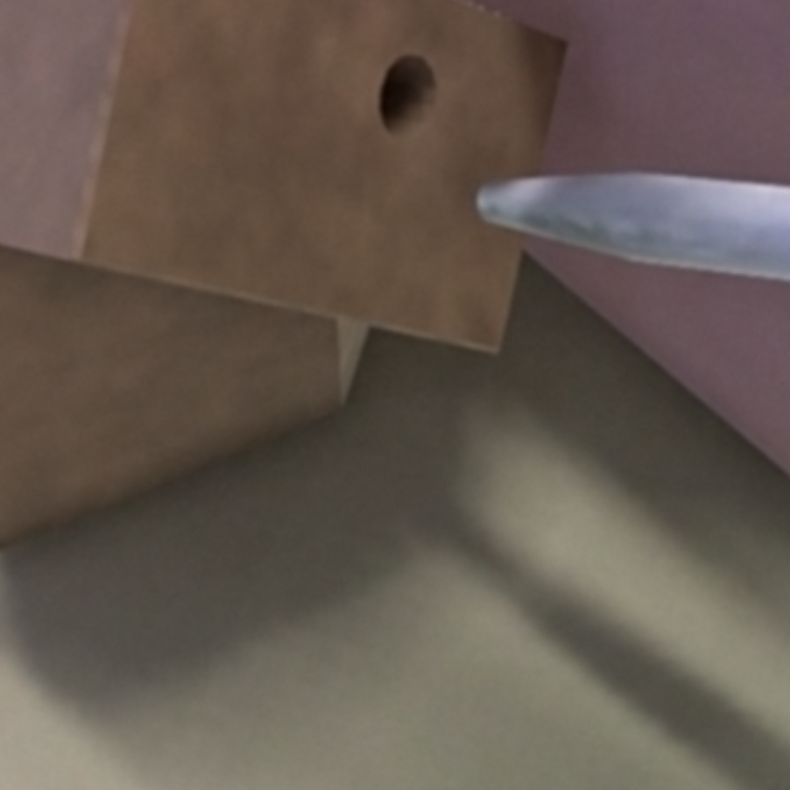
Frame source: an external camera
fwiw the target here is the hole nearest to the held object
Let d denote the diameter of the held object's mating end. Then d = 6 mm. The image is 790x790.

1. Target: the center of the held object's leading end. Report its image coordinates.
x=490, y=201
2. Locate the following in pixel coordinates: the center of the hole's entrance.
x=408, y=97
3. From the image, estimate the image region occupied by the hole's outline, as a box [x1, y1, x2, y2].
[379, 53, 436, 140]
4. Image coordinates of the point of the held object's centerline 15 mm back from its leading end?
x=633, y=214
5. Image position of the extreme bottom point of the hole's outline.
x=401, y=140
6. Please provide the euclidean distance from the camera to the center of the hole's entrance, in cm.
21.2 cm
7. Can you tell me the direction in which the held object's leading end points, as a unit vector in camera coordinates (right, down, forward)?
[-0.75, -0.17, 0.64]
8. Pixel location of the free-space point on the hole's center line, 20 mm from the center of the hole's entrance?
x=605, y=130
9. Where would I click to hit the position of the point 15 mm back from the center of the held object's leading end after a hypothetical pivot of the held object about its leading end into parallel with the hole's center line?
x=639, y=230
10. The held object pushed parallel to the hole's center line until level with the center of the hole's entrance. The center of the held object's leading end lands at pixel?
x=429, y=189
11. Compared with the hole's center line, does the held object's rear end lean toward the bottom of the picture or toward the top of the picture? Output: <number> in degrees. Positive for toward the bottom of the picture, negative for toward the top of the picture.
-4
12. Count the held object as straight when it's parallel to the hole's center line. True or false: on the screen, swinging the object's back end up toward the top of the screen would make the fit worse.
True
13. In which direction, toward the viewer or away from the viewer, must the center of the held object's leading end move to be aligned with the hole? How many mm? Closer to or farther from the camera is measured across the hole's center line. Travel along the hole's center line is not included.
4.3 mm toward
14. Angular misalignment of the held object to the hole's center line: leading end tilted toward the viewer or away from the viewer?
Away
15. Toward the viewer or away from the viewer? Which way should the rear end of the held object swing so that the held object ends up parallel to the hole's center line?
Away
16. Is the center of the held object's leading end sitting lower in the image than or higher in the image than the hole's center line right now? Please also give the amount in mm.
6.9 mm lower
